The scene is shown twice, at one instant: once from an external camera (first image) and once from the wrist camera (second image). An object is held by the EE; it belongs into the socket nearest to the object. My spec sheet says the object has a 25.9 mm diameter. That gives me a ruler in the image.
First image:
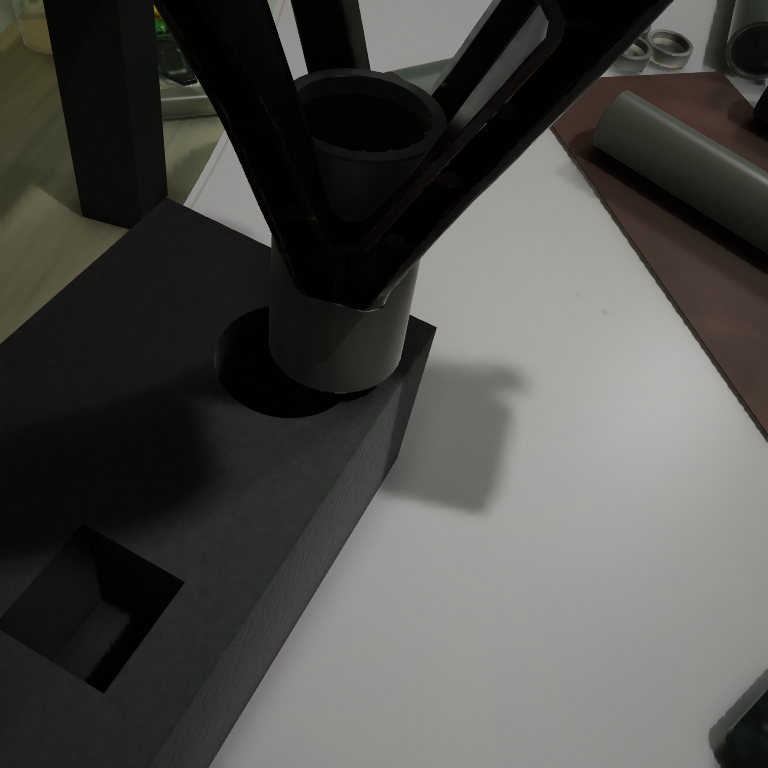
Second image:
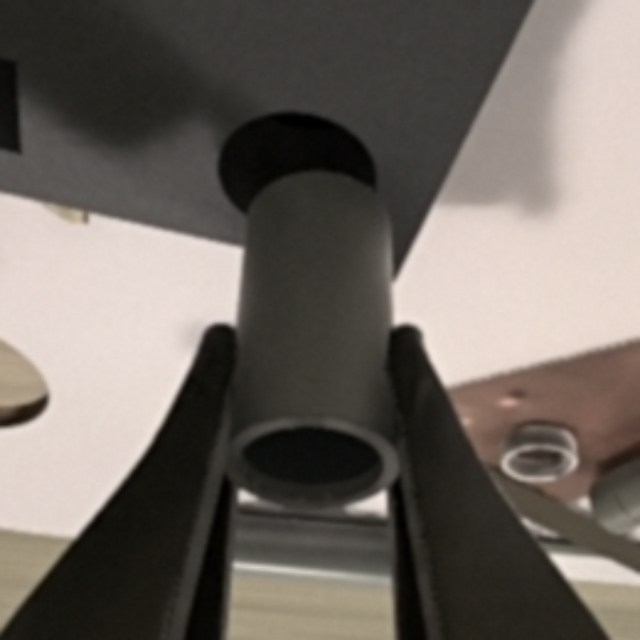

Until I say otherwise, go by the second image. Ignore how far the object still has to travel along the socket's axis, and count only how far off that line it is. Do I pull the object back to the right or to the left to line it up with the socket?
left
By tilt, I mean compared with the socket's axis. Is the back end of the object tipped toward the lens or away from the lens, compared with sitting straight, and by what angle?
Toward the lens, 3°
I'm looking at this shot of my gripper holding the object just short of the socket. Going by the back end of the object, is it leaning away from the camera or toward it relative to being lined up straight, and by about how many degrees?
Toward the camera, 3°
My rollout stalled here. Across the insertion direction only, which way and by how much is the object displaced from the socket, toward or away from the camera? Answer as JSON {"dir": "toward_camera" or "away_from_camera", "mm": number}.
{"dir": "away_from_camera", "mm": 7.8}
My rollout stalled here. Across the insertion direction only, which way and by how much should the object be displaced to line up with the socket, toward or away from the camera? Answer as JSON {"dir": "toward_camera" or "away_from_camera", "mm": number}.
{"dir": "toward_camera", "mm": 7.8}
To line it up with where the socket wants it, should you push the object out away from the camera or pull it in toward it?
Pull in
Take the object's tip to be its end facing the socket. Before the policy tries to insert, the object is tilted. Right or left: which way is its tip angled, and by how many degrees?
Left, 3 degrees
